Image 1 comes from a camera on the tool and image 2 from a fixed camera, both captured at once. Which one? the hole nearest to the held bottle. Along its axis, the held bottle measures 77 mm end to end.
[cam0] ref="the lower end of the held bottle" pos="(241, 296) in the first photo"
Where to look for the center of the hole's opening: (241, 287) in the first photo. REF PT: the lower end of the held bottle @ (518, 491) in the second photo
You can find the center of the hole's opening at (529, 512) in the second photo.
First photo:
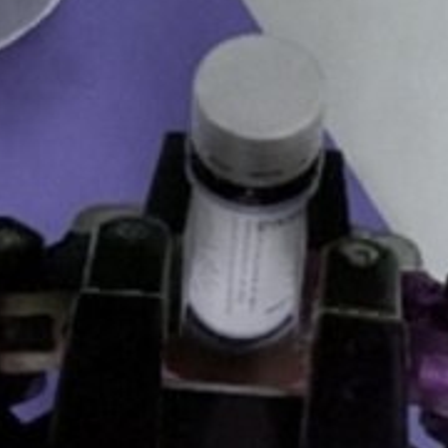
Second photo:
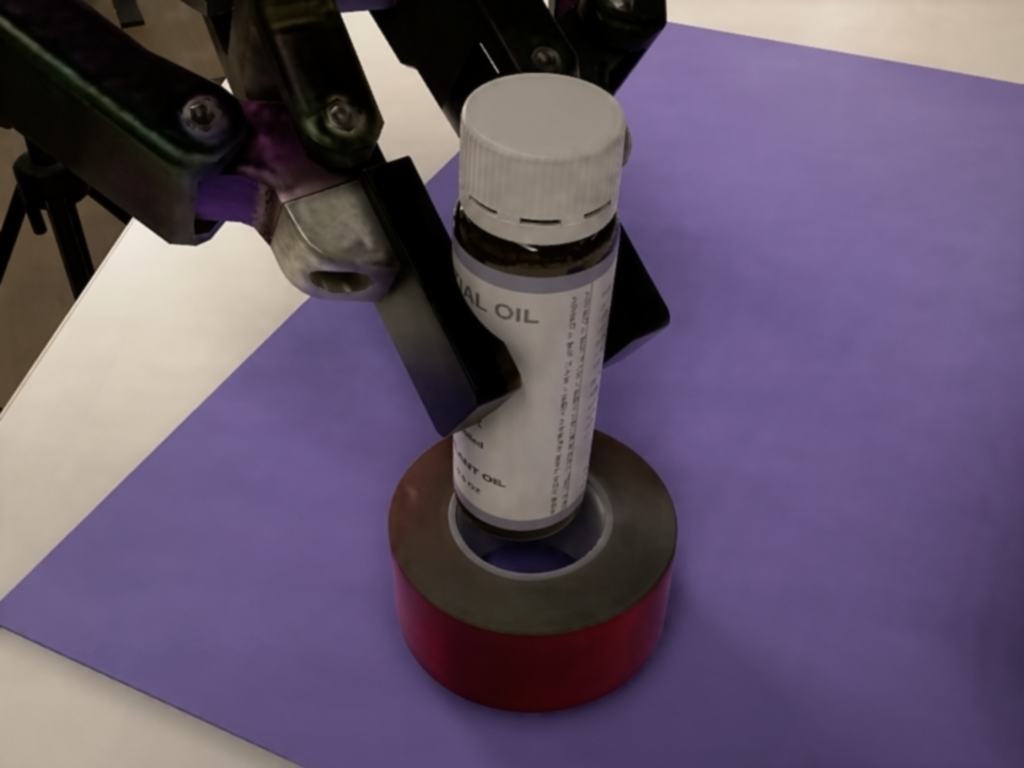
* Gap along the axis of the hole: 2.5 mm
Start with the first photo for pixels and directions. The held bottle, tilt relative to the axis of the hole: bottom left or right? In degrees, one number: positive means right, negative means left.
0
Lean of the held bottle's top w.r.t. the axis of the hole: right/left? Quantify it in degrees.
0°
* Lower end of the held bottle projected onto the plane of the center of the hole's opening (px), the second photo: (518, 501)
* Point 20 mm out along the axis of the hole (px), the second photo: (530, 432)
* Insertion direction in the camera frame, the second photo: [0.00, 0.75, 0.67]
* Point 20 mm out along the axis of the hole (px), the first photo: (245, 250)
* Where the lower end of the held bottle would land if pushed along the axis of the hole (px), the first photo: (240, 300)
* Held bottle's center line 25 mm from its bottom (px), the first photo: (246, 242)
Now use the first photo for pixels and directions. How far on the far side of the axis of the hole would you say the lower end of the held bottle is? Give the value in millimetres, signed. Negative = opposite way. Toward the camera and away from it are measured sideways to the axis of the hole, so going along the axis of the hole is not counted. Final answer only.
-3.3
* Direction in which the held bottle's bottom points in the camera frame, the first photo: [-0.07, 0.63, 0.77]
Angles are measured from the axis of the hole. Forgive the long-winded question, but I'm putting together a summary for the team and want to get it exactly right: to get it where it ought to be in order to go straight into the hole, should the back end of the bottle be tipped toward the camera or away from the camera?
Toward
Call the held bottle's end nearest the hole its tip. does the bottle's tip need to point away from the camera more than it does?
yes
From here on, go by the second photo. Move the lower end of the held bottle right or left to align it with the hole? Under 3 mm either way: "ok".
ok
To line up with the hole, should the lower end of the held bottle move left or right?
Right
